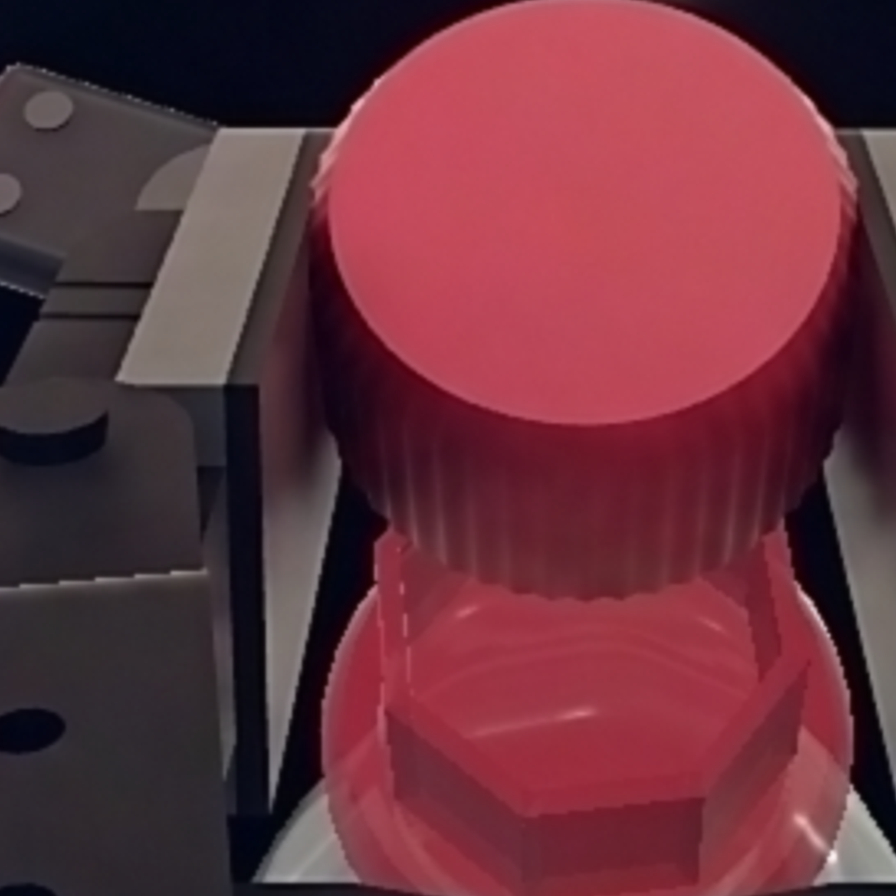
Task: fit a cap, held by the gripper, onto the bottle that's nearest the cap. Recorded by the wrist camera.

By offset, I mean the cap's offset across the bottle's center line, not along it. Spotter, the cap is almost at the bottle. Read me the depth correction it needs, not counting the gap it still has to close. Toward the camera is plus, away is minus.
+12.5 mm

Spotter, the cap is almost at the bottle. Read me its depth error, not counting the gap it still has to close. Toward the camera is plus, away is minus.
-12.5 mm

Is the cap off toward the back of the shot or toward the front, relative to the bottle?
Toward the back
